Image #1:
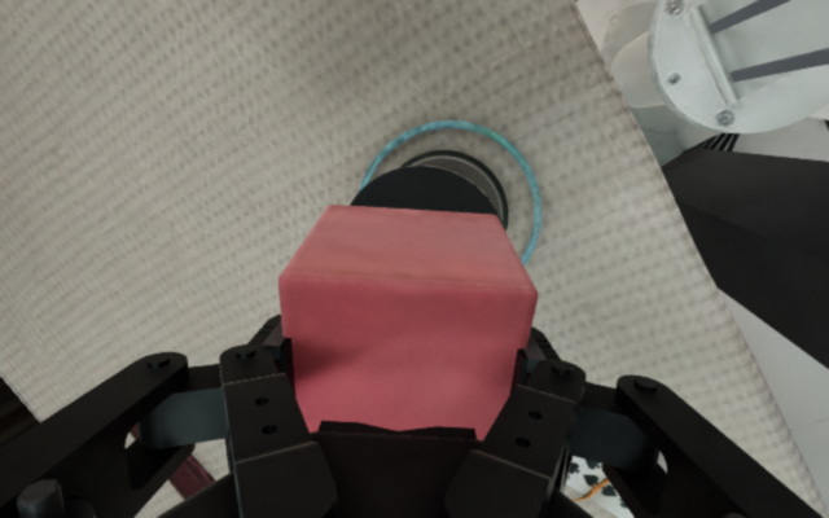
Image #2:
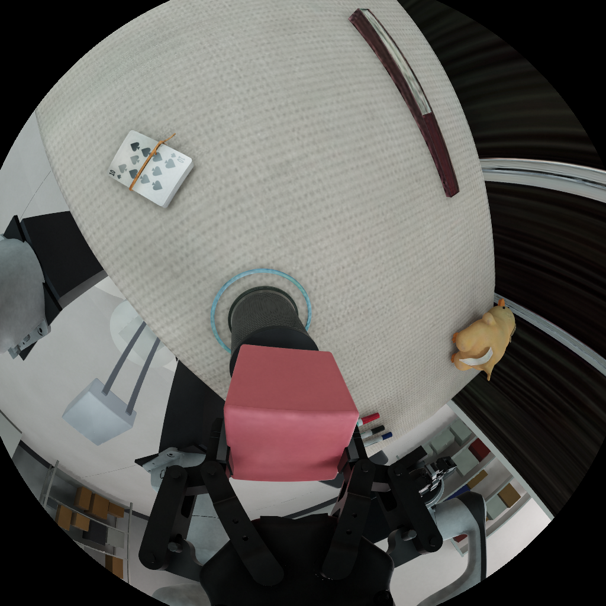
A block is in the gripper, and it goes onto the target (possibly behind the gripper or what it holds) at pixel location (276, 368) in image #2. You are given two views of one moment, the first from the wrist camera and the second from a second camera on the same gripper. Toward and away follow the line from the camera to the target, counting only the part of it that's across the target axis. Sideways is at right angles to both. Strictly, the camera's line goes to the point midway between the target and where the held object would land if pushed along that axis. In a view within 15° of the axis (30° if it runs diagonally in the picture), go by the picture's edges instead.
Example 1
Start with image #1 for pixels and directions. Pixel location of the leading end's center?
[406, 284]
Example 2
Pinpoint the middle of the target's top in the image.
[420, 253]
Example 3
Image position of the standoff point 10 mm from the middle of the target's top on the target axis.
[416, 258]
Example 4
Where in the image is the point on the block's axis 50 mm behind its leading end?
[401, 351]
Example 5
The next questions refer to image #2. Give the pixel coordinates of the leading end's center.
[284, 386]
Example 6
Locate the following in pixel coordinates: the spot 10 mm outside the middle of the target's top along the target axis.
[278, 376]
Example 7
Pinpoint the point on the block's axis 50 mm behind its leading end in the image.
[287, 433]
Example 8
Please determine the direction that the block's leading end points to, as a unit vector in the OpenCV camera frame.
[-0.11, -0.30, 0.95]
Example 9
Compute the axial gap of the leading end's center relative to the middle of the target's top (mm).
29.1 mm
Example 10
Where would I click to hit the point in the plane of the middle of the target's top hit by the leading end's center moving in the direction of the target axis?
[277, 363]
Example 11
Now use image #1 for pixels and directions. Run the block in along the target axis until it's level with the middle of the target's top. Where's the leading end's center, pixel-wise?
[418, 264]
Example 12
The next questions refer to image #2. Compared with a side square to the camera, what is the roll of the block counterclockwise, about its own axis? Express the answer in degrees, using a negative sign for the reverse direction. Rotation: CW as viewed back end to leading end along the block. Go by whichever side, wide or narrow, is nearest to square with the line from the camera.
-9
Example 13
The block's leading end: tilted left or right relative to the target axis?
right
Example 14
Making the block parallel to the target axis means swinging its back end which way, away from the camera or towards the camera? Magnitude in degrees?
away, 8°
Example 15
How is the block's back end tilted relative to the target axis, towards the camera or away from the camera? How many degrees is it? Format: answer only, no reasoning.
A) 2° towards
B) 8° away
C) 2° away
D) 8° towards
D
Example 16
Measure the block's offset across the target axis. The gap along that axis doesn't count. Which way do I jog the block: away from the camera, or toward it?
away
